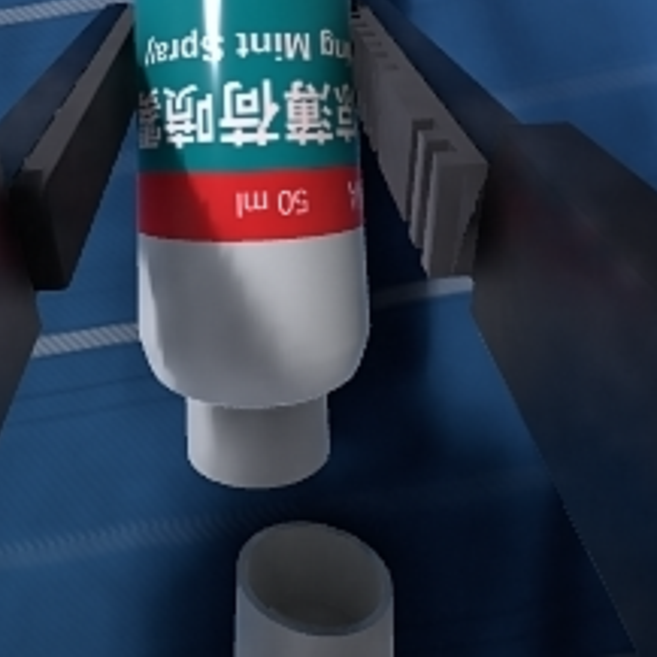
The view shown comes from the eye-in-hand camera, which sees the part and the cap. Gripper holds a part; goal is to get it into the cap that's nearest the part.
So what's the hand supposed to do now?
Swing the part's back end 3.6° right, pivoting on its leading end. Shift the part 9 mm right and 13 mm to the far side. Then guide it straight in.

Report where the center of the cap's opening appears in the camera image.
(313, 571)

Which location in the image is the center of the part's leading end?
(258, 445)

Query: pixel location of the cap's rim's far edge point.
(311, 527)

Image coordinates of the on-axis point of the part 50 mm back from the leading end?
(245, 103)

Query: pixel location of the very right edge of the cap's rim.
(383, 579)

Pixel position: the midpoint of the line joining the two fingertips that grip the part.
(243, 32)

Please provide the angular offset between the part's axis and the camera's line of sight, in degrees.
63.6°

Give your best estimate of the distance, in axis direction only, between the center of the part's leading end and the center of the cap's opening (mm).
24 mm

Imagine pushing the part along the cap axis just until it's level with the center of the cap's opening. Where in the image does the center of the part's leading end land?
(253, 631)
